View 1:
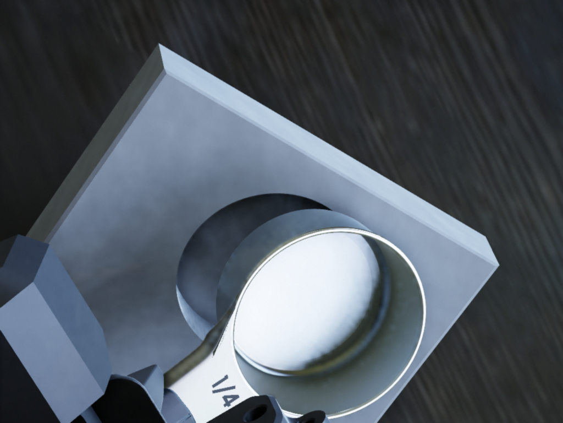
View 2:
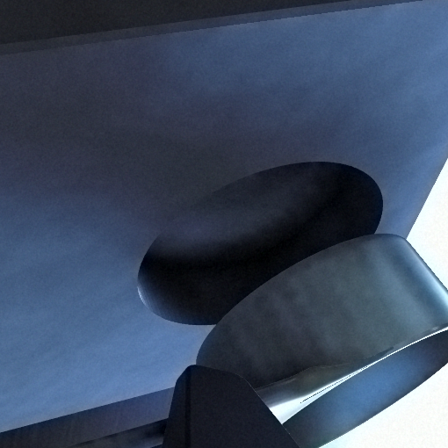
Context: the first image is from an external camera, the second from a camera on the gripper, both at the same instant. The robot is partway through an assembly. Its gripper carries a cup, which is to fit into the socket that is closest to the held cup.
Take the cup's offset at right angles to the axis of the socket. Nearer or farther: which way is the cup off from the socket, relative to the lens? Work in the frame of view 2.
Farther
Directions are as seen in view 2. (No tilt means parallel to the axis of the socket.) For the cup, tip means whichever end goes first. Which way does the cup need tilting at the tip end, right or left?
Right
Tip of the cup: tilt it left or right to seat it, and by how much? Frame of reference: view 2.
Right by 7°
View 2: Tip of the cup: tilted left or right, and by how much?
Left by 7°
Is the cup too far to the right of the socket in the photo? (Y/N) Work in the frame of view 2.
Y
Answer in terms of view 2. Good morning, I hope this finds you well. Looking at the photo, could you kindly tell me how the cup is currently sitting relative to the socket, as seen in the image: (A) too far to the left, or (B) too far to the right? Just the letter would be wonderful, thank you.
B
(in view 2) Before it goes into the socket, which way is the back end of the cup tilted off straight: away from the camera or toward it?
The back end is tilted 8° away from the camera.
